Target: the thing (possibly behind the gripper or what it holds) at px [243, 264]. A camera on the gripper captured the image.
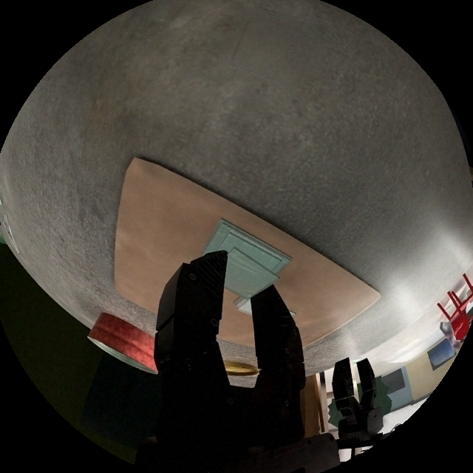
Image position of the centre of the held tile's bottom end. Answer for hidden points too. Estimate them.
(241, 276)

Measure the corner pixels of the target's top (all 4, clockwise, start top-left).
(228, 232), (282, 262), (253, 288), (206, 266)

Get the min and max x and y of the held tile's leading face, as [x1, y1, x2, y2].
[205, 246, 279, 298]

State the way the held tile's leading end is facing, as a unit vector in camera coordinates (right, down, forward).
[0.10, -0.55, 0.83]

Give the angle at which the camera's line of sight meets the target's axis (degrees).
43.0°

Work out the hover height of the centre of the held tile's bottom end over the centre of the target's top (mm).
8.2 mm

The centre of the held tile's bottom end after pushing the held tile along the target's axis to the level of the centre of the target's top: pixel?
(242, 269)

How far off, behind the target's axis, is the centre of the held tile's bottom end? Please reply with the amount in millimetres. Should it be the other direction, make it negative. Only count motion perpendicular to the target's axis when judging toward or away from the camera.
+6.4

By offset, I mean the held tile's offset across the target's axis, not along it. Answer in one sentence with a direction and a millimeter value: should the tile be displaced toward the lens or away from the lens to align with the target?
It should be displaced 6.4 mm toward the lens.

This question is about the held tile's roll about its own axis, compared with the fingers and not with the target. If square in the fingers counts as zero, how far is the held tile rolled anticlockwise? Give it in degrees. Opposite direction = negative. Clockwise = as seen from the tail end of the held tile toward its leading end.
+2.3

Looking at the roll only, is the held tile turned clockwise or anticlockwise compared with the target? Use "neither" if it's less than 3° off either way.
clockwise

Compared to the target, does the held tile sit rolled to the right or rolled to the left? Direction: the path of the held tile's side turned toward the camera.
right
